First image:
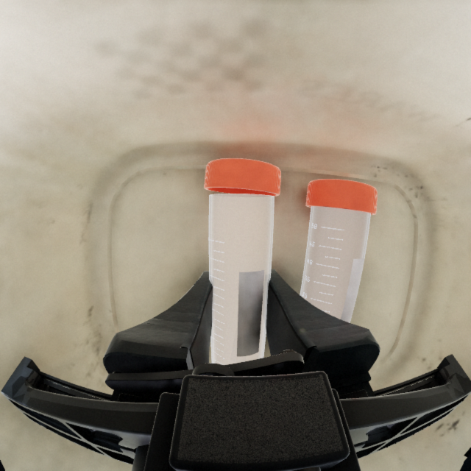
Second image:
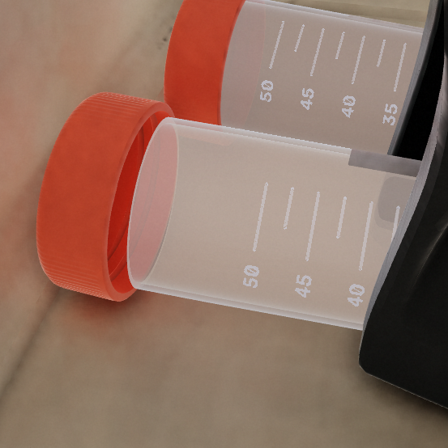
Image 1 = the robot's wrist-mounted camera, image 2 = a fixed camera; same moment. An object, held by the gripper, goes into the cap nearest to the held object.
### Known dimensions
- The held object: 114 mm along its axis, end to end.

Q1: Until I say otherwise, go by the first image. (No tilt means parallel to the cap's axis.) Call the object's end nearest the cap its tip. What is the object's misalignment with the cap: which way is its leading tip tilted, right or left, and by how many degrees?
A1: Left, 3.9 degrees

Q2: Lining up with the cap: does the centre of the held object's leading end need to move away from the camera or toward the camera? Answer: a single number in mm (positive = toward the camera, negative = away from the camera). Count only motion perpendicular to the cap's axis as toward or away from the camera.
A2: -0.2

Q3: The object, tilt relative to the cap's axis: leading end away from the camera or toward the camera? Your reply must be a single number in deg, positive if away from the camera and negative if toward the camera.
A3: -0.5
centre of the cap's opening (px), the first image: (241, 191)
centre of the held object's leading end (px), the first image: (241, 195)
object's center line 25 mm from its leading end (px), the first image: (240, 249)
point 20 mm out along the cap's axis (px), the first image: (237, 234)
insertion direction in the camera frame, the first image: [0.09, -0.99, -0.11]
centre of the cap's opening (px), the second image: (144, 201)
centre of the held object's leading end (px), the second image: (154, 202)
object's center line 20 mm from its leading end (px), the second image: (268, 222)
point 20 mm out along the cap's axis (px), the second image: (256, 226)
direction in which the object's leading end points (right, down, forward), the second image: [-0.98, -0.17, 0.12]
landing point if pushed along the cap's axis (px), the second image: (145, 200)
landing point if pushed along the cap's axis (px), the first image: (242, 191)

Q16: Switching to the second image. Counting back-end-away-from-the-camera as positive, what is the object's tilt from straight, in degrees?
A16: 3.3 degrees

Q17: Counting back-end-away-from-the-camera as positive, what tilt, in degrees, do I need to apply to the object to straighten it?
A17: -3.3 degrees
